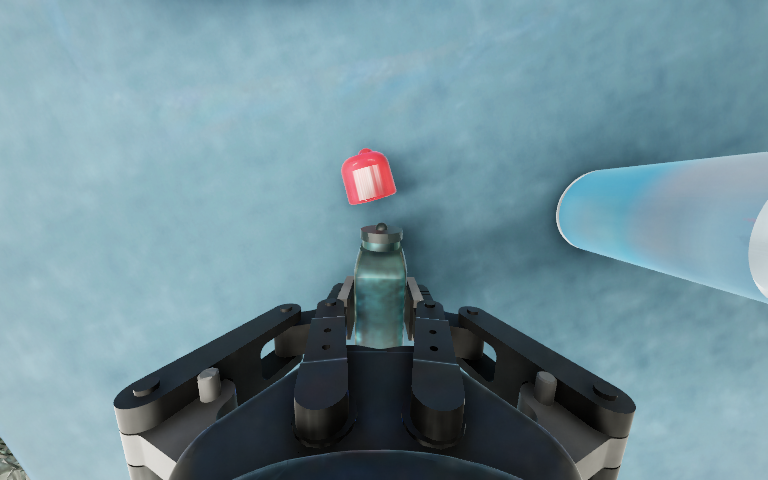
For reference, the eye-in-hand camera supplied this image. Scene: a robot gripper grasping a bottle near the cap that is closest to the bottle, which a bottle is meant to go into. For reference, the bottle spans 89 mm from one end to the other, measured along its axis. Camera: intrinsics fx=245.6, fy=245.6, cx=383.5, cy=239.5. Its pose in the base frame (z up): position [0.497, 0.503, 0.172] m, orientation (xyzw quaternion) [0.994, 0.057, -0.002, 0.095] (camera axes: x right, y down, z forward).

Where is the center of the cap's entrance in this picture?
[373, 198]
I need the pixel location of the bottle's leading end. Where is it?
[381, 222]
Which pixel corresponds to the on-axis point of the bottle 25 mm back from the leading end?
[380, 264]
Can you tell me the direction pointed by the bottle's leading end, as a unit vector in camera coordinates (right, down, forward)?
[0.02, -0.96, -0.27]
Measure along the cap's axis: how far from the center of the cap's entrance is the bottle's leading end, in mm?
13.1 mm
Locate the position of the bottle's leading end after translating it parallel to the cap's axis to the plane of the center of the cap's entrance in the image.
[375, 199]
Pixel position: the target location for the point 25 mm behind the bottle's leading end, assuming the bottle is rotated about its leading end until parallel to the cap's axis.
[392, 263]
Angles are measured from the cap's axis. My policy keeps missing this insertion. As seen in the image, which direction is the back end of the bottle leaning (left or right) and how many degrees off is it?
Left, 16.0 degrees
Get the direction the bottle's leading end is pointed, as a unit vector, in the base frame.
[-0.09, 0.99, 0.08]
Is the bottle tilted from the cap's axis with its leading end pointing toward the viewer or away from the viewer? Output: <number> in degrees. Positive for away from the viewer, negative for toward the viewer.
-1.9
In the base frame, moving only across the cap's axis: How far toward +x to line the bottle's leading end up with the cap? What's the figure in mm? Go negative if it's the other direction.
-2.0
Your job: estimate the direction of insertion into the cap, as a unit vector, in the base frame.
[-0.36, 0.93, 0.07]
